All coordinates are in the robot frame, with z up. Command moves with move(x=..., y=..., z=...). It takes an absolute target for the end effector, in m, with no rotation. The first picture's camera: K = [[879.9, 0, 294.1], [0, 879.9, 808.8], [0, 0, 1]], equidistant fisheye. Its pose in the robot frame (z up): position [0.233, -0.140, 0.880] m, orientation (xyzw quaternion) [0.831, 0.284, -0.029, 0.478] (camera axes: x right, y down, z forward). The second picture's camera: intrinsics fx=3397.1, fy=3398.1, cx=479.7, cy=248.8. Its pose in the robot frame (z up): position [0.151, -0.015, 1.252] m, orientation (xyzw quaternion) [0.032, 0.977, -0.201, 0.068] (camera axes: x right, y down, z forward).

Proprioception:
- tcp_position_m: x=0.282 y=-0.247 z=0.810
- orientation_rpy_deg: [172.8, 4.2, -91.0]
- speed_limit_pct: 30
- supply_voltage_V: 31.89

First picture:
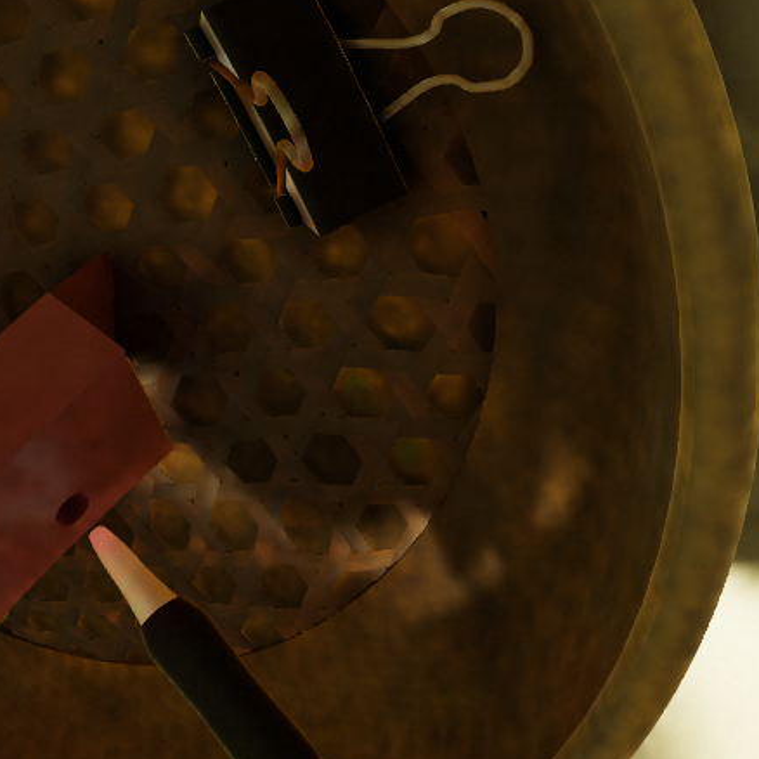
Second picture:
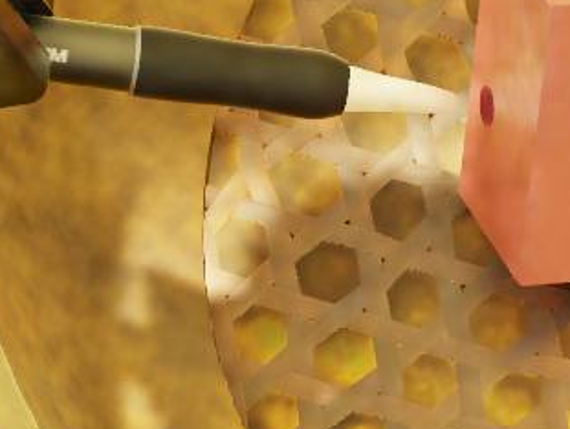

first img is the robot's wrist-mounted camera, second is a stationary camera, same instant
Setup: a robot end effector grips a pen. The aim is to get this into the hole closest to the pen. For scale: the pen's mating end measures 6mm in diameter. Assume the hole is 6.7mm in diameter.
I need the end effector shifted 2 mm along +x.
move(x=0.284, y=-0.247, z=0.810)

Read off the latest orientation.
[172.8, 4.2, -91.0]
